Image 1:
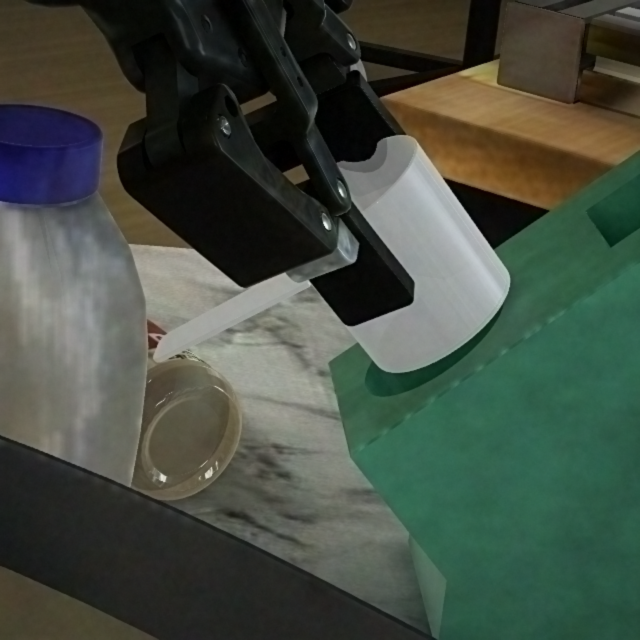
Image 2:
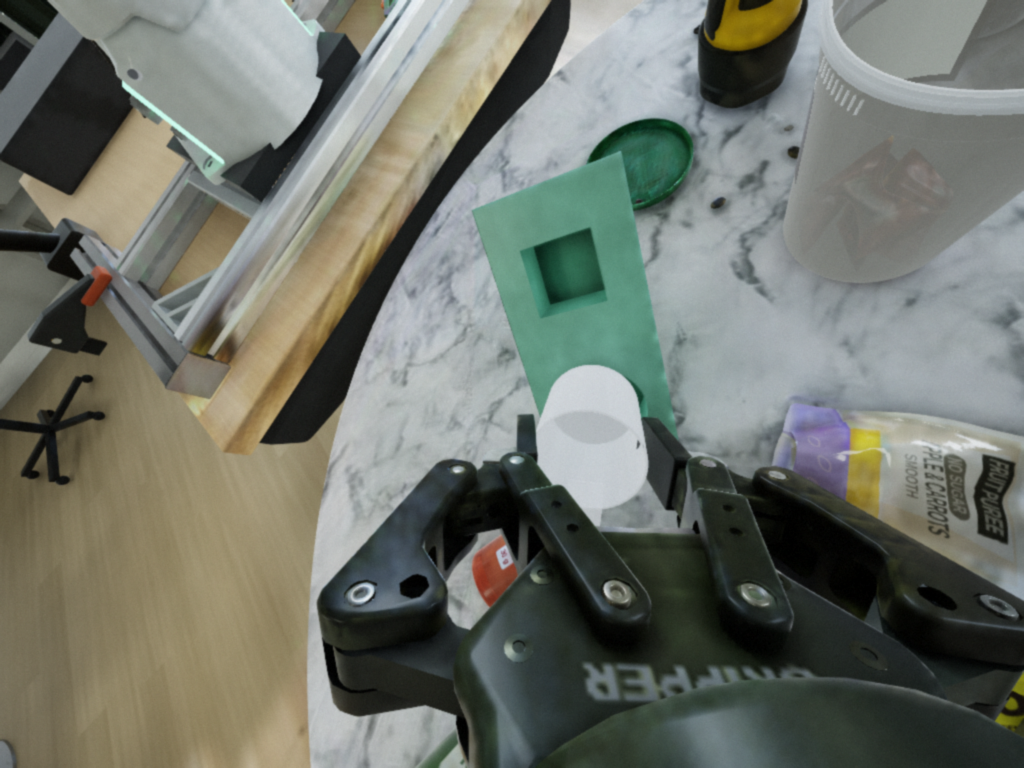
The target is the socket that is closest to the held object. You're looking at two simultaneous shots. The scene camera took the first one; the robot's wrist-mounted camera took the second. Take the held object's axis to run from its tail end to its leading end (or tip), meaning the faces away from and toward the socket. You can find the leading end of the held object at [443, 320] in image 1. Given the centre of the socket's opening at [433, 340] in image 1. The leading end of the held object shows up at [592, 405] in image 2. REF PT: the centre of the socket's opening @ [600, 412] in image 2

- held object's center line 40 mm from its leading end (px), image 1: [364, 213]
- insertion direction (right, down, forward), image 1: [0.57, 0.74, 0.35]
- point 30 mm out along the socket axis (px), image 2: [597, 443]
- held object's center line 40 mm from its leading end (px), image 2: [587, 449]
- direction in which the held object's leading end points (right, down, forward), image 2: [0.23, -0.40, 0.89]
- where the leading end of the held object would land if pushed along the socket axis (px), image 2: [592, 404]
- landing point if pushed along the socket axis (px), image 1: [447, 325]
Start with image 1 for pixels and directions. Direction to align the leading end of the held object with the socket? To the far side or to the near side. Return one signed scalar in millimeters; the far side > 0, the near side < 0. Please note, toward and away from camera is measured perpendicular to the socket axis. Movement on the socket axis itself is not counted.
-2.2
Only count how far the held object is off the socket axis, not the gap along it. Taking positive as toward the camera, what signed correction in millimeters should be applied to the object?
+2.2 mm
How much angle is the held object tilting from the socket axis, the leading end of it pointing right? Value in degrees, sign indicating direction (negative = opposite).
0
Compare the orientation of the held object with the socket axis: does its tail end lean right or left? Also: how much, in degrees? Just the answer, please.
0°
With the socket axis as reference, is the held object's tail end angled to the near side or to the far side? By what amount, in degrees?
near side, 2°
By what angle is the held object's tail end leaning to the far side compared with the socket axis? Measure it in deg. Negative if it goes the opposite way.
-2
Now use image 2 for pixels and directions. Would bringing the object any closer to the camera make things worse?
Yes
